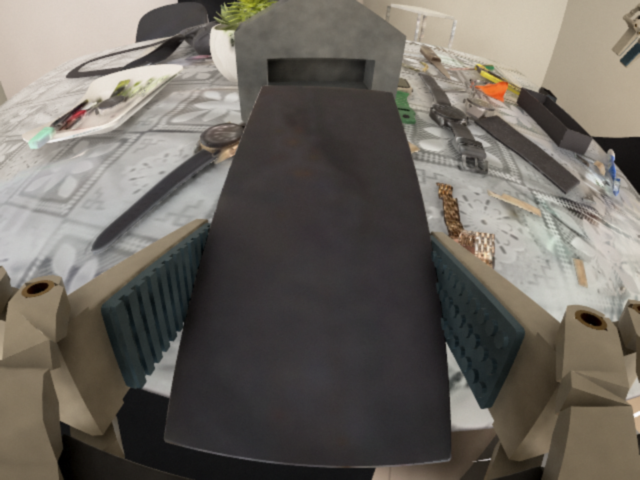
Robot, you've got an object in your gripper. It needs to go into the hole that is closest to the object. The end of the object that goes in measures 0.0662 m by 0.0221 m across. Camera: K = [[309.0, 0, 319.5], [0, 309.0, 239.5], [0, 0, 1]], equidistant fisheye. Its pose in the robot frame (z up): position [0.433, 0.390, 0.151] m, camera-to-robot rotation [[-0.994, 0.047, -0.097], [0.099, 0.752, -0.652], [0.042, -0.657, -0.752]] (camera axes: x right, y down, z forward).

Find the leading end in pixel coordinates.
(326, 104)

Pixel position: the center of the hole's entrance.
(321, 75)

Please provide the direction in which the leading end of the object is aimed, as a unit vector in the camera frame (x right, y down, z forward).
[0.05, -0.82, 0.57]

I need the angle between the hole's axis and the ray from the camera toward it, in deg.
20 degrees

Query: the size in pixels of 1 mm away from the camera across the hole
1.4

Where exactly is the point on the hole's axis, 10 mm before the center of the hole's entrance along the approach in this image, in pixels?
(323, 80)

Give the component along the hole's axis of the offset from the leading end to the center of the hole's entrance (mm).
41.0 mm

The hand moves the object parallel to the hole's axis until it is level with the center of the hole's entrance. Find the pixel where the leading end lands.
(317, 79)

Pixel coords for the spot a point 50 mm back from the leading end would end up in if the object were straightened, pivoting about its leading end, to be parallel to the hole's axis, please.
(344, 156)

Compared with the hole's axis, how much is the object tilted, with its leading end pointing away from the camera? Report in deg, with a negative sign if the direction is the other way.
-2

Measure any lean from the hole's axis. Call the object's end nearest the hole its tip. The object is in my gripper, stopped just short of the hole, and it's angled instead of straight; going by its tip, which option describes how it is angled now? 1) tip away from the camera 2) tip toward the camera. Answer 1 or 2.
2

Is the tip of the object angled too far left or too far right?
Too far right

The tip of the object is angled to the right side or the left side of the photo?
It is angled to the right side.

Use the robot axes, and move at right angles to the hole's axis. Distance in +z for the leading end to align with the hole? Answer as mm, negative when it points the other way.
+2.9

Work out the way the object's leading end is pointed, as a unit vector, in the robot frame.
[-0.15, -0.98, 0.11]

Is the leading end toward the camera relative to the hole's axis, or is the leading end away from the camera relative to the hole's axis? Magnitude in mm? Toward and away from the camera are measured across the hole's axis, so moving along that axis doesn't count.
Away, 1.8 mm

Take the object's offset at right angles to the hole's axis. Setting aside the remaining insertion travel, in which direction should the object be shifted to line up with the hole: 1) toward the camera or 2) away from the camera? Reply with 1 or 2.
1

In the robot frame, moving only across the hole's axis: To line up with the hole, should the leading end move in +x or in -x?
-x

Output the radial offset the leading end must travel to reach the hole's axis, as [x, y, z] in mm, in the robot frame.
[-2.5, -0.1, 2.9]

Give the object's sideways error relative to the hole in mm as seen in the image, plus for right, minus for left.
-3.4 mm

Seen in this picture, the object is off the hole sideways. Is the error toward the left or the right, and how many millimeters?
Toward the left, 3.4 mm

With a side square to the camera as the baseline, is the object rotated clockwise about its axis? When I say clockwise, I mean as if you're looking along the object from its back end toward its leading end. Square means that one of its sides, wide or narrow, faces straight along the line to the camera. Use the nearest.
No

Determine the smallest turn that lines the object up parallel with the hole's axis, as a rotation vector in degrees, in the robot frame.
[6, 0, 10]

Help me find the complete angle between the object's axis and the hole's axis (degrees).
12 degrees
